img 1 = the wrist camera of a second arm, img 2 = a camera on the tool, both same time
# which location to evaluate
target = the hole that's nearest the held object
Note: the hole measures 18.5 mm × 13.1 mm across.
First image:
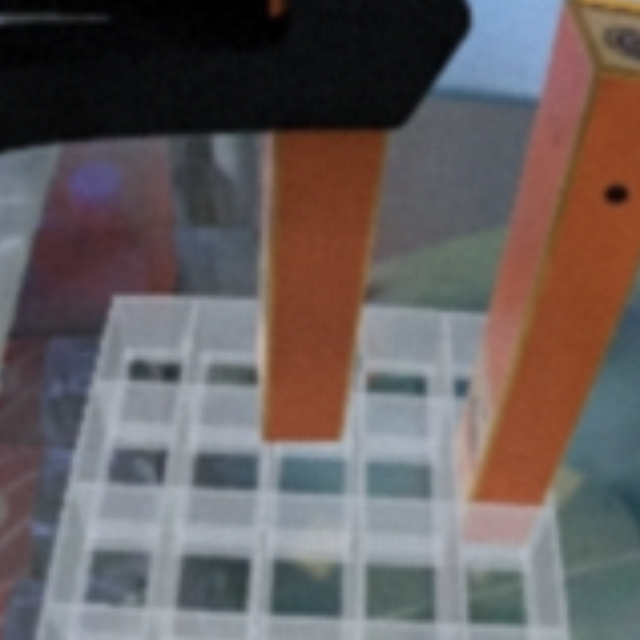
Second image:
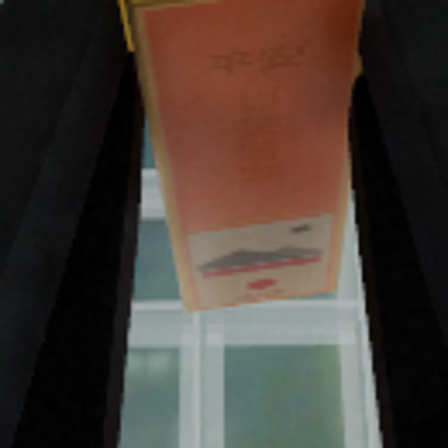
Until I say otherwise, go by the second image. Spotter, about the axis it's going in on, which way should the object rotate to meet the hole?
Clockwise

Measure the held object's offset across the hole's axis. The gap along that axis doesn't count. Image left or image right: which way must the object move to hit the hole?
Image right

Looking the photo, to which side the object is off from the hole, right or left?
Left

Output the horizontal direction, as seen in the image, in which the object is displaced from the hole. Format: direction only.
left

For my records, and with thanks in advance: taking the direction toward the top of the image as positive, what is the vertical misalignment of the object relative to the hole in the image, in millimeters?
-2.8 mm
